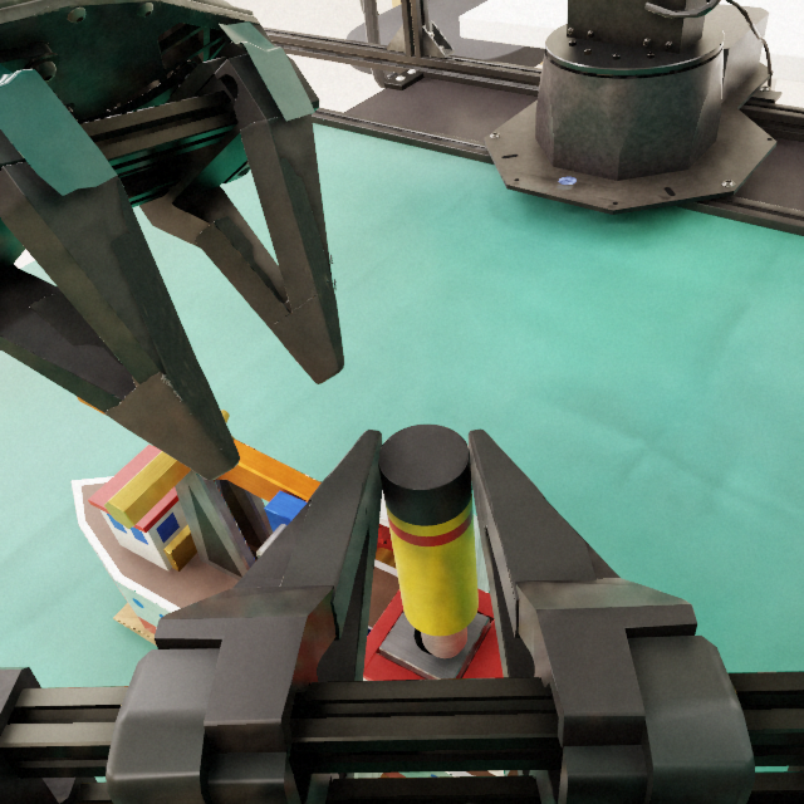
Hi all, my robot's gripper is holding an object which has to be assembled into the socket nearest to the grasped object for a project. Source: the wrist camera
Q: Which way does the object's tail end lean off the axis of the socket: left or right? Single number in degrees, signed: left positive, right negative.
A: 0
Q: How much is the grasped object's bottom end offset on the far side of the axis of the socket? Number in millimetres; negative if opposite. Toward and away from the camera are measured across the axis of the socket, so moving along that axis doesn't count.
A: -4.1
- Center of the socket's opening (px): [437, 633]
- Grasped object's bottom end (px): [445, 641]
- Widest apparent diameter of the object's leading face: 41 px
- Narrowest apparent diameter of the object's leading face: 37 px
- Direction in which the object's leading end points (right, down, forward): [0.10, 0.74, 0.66]
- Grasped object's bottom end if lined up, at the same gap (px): [436, 630]
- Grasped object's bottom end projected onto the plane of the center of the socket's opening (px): [445, 644]
